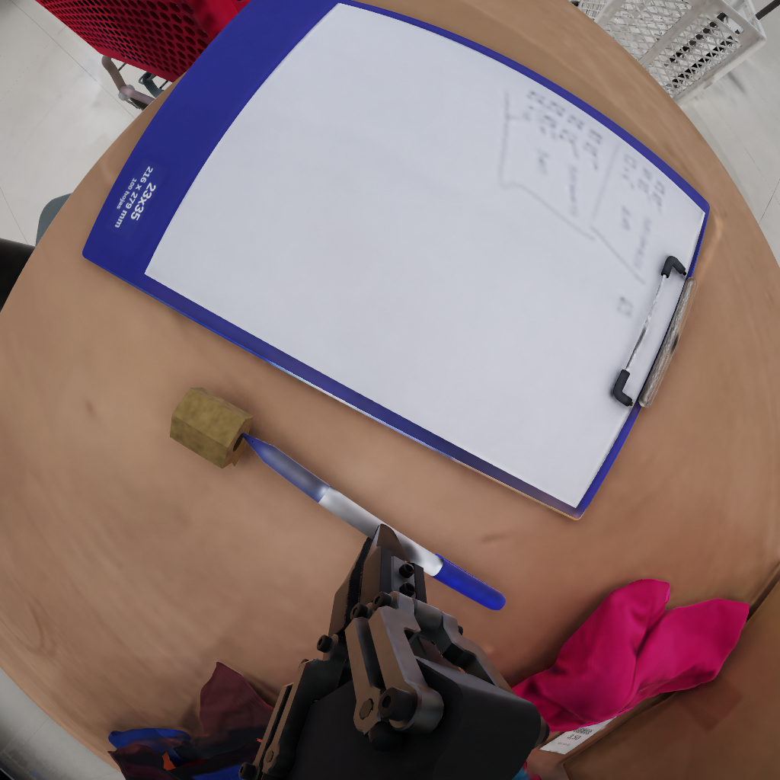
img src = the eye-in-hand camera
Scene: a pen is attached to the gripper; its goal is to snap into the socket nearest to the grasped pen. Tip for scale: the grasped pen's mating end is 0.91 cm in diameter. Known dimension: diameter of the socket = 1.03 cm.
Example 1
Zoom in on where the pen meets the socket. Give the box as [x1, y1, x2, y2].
[200, 390, 310, 500]
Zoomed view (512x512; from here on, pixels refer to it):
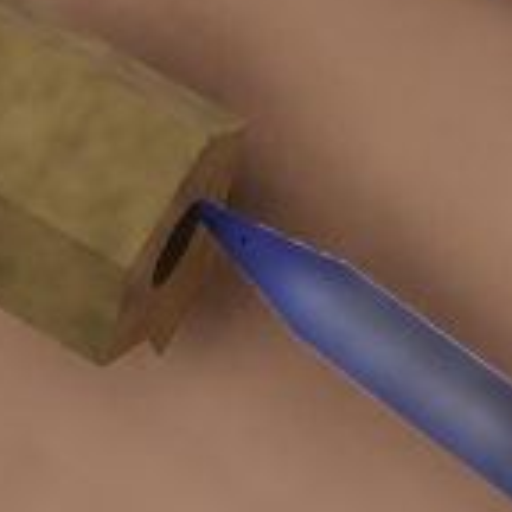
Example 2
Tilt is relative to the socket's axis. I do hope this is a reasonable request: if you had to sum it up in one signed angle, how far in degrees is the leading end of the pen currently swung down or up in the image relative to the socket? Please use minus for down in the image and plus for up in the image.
+9°
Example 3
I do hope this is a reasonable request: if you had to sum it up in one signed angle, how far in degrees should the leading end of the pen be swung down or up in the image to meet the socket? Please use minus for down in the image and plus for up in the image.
-9°
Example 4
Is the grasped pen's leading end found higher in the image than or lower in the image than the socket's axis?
higher
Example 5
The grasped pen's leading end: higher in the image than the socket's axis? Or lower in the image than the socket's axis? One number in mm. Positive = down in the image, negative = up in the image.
-4.6
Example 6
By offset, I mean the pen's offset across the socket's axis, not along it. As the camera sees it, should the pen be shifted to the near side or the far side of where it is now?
the far side
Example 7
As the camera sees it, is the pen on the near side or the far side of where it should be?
the near side
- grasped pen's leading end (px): [196, 203]
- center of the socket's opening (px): [177, 244]
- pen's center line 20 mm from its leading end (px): [352, 324]
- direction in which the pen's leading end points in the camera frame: [-0.81, -0.59, -0.04]
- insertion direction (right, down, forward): [-0.88, -0.46, -0.07]
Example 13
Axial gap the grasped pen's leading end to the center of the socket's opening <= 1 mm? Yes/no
yes
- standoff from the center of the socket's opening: 0.4 mm
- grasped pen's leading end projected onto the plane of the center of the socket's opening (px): [192, 201]
